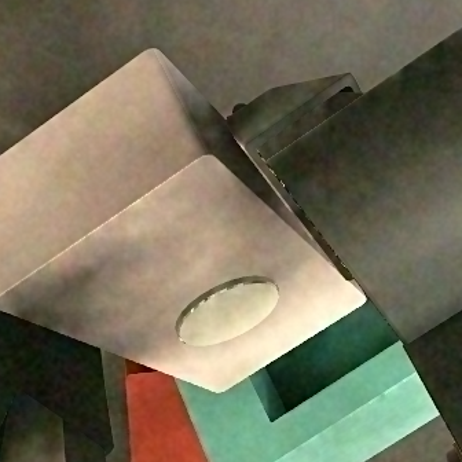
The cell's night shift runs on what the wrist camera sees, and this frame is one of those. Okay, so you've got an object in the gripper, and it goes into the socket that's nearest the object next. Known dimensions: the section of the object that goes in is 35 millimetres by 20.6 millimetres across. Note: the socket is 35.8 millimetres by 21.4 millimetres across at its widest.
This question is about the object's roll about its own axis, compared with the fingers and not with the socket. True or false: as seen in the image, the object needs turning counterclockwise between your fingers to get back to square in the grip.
True

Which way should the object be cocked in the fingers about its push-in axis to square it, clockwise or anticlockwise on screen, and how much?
anticlockwise, 2°

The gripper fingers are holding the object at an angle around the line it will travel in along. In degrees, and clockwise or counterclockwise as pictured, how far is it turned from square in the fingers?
2 degrees, clockwise

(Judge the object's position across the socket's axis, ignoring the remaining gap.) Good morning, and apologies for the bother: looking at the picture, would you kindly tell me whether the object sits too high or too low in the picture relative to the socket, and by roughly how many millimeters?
Too high, by 1.5 mm

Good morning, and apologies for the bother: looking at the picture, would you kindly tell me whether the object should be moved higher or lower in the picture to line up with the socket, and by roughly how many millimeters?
Lower, by 1.5 mm

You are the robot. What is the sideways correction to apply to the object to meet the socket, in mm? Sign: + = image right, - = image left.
+1.6 mm

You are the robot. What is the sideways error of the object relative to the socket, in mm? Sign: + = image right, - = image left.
-1.6 mm

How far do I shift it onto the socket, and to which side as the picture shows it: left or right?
1.6 mm to the right
